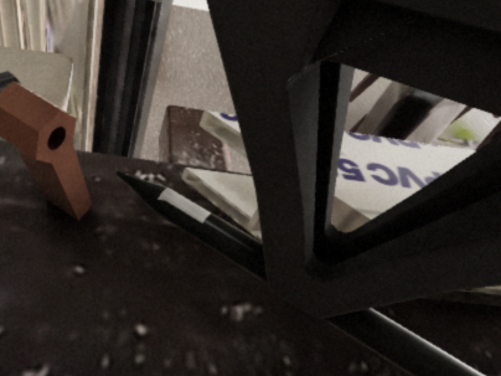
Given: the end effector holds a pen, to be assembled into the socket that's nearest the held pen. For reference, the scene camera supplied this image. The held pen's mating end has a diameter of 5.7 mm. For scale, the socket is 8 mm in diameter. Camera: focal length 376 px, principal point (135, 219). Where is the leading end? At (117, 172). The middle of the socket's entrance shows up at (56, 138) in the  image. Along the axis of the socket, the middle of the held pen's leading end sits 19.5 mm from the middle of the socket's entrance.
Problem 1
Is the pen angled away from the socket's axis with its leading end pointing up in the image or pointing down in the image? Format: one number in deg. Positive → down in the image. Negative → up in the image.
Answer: 1

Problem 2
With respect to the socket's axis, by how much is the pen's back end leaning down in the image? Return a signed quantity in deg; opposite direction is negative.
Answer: -1

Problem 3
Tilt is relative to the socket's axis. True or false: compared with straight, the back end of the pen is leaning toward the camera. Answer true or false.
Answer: true

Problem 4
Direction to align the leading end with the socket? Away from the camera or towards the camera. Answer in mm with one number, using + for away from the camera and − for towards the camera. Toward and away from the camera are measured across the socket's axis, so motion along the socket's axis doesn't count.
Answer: -9.5

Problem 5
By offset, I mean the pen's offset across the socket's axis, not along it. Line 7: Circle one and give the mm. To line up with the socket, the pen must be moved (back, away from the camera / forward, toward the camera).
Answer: Forward, toward the camera, 9.5 mm
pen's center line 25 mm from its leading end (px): (181, 212)
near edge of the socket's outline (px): (50, 134)
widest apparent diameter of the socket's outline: 26 px
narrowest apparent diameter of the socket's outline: 15 px
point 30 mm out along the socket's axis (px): (133, 186)
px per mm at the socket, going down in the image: 3.2
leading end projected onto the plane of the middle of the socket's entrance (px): (72, 144)
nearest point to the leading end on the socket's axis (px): (105, 169)
